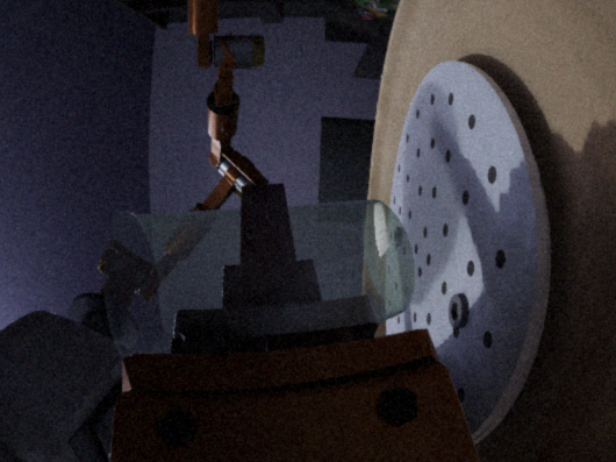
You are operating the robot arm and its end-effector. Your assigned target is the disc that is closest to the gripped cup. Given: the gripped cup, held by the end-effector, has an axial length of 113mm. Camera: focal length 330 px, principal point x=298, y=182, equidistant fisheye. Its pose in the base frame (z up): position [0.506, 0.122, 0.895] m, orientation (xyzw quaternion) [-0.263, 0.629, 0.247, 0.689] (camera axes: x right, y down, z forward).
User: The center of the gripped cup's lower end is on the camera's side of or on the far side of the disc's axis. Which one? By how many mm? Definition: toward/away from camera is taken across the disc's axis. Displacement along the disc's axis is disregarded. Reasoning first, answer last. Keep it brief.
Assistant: Leading end at x=386, y=256, disc at x=421, y=255
Gap along the axis ≈ 14.9 mm
Pushed straight on, it lands at x=415, y=257
Its miss has a component of 5.8 px away from the camera
Scale that way ≈ 0.63 px/mm
Offset = 5.8 / 0.63 = 9.2 mm
=> Far side, 9.2 mm
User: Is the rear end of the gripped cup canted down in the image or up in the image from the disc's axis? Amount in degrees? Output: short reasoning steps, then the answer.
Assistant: Leading end at x=386, y=256
50 mm back along its center line: x=282, y=280
If it were straight, that would be at x=280, y=251
The difference has a component of 27.3 px down in the image
At about 2.19 px/mm, that's 27.3 / 2.19 = 12.5 mm
Its rear end leans asin(12.5 / 50) = 14° that way, so its leading end points up in the image
=> Down, 14°
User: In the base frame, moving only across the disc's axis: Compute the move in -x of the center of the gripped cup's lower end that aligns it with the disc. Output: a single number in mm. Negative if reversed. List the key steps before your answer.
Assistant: Move down in the image ≈ -1.2 mm, along [-0.81, 0.58, 0.00]
Move away from the camera ≈ -9.3 mm, along [0.58, 0.81, 0.00]
x: -1.2 × -0.81 + -9.3 × 0.58 = -4.4 mm
=> 4.4
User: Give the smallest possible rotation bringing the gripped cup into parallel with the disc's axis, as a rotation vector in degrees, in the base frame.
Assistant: [-2, 20, 0]
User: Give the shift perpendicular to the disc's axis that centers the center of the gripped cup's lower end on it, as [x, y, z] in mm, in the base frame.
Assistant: [-4.5, -8.2, 0.0]
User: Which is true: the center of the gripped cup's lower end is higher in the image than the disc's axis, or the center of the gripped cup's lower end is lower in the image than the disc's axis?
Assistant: Lower
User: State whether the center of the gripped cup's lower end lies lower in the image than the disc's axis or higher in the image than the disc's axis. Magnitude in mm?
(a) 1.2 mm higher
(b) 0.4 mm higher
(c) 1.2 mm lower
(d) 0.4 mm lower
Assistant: c
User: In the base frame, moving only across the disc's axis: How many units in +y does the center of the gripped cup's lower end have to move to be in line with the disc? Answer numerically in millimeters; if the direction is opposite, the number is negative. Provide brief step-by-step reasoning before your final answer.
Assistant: Move down in the image ≈ -1.2 mm, along [-0.81, 0.58, 0.00]
Move away from the camera ≈ -9.3 mm, along [0.58, 0.81, 0.00]
y: -1.2 × 0.58 + -9.3 × 0.81 = -8.2 mm
=> -8.2
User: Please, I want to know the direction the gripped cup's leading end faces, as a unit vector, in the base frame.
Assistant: [0.34, 0.04, -0.94]
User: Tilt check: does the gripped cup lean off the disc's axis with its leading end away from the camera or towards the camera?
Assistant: Away
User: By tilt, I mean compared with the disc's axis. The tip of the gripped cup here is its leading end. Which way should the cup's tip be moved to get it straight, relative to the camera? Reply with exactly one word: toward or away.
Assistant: toward
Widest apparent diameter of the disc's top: 388 px
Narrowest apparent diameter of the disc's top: 146 px
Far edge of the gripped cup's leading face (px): x=365, y=258
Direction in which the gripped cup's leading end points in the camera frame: [0.97, -0.15, 0.21]
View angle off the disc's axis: 72°
